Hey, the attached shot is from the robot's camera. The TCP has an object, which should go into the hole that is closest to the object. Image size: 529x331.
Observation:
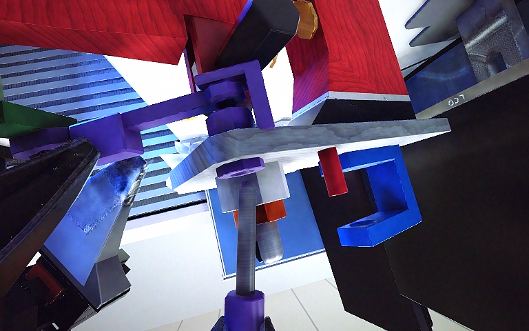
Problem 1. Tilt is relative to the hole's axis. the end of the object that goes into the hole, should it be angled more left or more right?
left
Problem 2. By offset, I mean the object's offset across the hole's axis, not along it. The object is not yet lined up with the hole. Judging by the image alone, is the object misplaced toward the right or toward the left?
Toward the right
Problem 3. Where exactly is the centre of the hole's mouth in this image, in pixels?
[242, 173]
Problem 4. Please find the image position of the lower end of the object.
[247, 181]
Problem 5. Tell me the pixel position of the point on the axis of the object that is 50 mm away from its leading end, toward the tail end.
[244, 319]
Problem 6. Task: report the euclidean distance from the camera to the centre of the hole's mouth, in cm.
10.4 cm
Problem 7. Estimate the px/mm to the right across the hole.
2.5
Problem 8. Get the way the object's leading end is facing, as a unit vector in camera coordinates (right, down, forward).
[0.01, -0.98, 0.20]
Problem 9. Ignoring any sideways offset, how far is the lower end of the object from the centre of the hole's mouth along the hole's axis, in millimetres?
4 mm
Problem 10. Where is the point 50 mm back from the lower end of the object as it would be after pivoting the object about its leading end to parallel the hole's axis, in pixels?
[277, 311]
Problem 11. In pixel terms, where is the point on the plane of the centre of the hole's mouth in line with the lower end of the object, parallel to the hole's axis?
[245, 172]
